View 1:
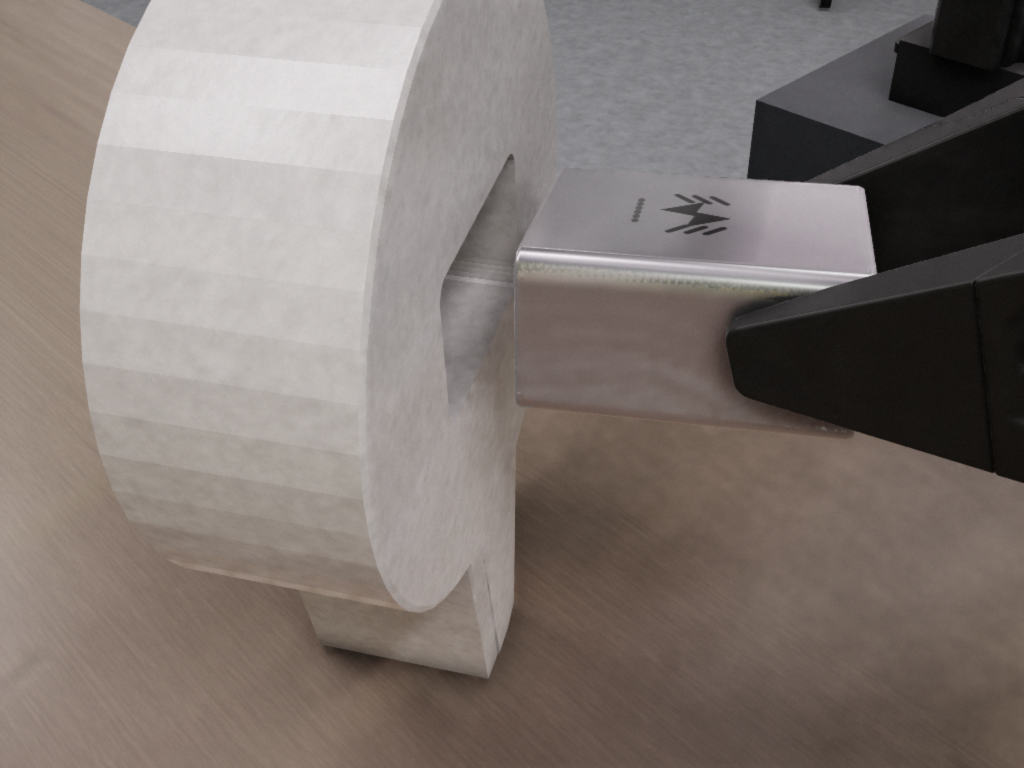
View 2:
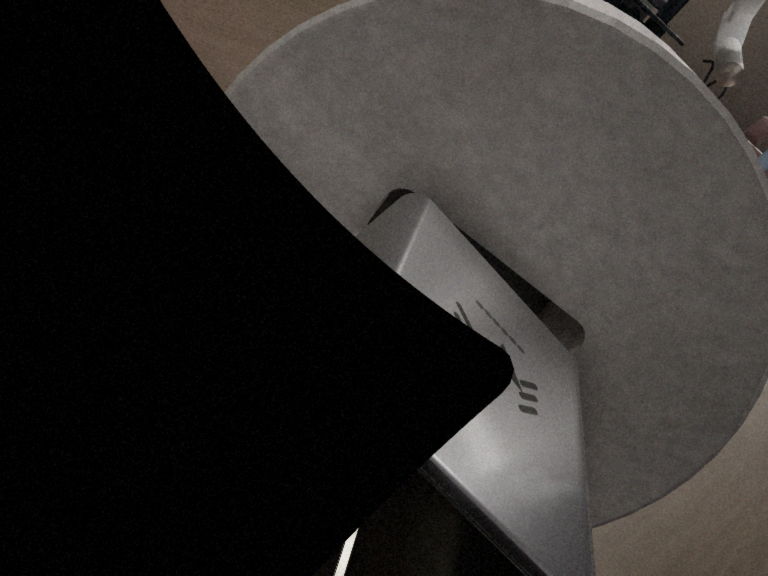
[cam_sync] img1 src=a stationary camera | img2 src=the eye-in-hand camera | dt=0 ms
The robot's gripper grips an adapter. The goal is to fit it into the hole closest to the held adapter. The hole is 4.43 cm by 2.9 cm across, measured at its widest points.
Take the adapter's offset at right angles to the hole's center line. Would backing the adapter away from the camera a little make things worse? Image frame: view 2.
No

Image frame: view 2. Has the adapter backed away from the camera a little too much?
No

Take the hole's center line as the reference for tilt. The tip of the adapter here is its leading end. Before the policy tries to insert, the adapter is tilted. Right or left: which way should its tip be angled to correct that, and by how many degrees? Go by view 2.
Right, 3.2 degrees

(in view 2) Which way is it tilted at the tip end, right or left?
left

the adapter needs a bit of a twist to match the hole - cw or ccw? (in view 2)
ccw
